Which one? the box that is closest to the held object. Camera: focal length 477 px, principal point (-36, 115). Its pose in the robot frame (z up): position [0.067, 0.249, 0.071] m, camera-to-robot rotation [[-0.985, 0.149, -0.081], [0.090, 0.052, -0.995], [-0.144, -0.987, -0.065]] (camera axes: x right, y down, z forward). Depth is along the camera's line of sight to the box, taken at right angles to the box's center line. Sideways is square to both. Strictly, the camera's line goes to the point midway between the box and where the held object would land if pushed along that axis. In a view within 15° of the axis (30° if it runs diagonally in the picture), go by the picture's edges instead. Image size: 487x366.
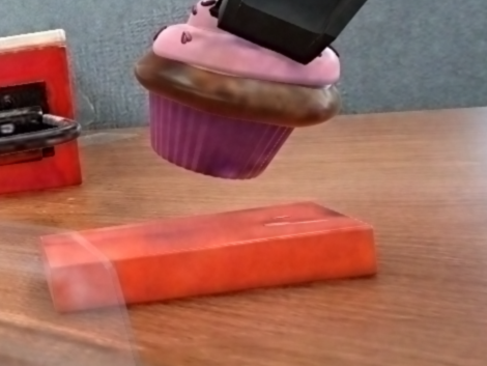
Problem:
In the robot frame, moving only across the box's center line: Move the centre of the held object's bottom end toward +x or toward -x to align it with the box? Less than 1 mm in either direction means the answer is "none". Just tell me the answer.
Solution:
+x
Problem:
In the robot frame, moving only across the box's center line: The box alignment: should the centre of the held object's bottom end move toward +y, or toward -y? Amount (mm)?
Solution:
4.7 mm -y
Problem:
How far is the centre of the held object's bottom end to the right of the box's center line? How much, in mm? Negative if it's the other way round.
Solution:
+6.2
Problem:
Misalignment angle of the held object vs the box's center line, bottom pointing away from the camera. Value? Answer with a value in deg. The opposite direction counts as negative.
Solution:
+8
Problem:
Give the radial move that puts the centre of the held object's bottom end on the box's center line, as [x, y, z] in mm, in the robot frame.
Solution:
[4.4, -4.7, 0.0]
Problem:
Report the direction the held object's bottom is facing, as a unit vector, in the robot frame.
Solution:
[0.22, -0.27, -0.94]
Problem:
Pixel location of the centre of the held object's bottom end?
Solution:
(203, 159)
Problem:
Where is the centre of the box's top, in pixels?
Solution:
(189, 230)
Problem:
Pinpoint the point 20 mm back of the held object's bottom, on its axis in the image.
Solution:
(221, 95)
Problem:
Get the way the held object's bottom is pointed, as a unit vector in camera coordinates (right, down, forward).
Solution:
[-0.11, 0.95, 0.31]
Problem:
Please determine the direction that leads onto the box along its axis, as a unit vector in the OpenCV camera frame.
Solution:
[0.14, 0.99, 0.07]
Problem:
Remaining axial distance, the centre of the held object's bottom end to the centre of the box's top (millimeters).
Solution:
22.8 mm
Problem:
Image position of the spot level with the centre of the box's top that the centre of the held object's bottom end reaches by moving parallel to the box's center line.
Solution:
(211, 232)
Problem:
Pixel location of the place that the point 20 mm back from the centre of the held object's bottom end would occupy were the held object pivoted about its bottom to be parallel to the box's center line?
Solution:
(196, 93)
